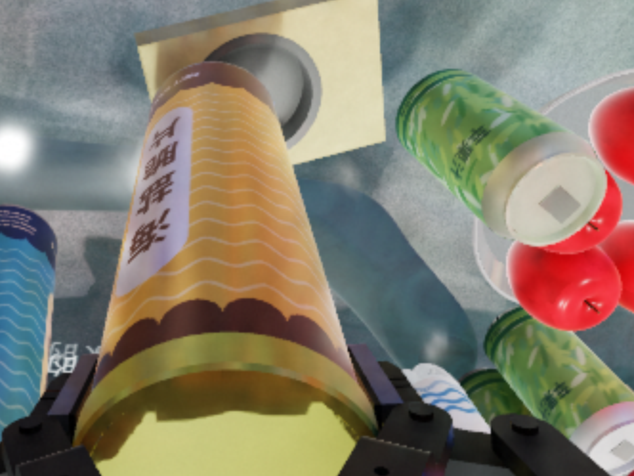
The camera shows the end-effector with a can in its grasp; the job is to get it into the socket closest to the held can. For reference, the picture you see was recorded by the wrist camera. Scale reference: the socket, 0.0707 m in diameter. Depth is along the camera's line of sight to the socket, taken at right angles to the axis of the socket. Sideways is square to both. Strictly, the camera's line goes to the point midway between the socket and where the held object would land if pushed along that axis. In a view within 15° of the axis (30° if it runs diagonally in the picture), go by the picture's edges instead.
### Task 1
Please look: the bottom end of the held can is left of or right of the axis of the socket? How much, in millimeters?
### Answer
Left, 27 mm
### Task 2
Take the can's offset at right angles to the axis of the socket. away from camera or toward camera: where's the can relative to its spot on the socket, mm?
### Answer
toward camera, 18 mm
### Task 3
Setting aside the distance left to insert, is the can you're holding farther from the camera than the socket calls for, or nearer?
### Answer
Nearer
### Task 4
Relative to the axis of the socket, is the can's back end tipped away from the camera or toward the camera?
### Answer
Toward
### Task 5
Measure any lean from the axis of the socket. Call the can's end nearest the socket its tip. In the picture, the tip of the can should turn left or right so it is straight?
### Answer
left
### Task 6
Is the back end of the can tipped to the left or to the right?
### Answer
left
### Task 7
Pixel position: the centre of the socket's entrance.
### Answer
(255, 100)
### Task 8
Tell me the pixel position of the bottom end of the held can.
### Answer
(212, 121)
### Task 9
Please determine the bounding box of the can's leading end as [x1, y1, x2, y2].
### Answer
[149, 60, 275, 177]
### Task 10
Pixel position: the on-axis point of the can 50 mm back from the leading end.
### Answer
(214, 165)
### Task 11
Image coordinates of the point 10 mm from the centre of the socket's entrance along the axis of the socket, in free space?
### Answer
(259, 107)
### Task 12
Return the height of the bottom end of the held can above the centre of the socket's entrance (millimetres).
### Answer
31 mm
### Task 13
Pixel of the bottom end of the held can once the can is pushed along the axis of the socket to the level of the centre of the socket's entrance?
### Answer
(202, 99)
